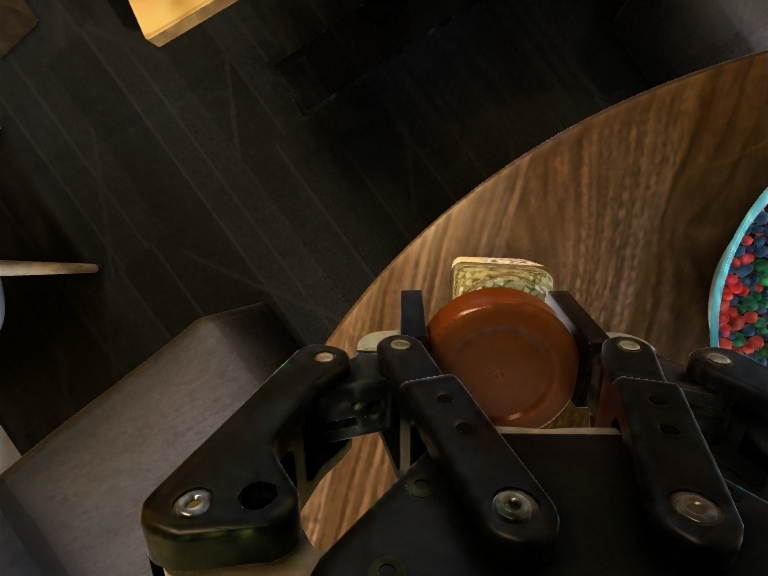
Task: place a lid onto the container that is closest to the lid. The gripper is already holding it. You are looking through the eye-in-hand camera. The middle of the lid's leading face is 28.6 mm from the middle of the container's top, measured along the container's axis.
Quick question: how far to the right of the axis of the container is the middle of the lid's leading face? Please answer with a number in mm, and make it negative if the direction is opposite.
-6.8
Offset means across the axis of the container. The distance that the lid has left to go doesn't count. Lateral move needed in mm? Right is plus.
6.8 mm
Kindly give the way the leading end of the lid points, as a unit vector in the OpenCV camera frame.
[0.04, -0.33, 0.94]
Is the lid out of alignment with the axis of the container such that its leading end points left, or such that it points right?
left
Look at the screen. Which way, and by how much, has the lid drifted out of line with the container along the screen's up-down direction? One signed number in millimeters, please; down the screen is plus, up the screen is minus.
+4.1 mm
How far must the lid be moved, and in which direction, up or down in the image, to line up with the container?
4.1 mm up
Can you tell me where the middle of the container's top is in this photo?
[506, 327]
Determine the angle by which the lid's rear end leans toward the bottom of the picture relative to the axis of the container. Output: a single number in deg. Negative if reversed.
14
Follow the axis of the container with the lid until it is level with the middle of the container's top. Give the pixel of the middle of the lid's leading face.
[486, 337]
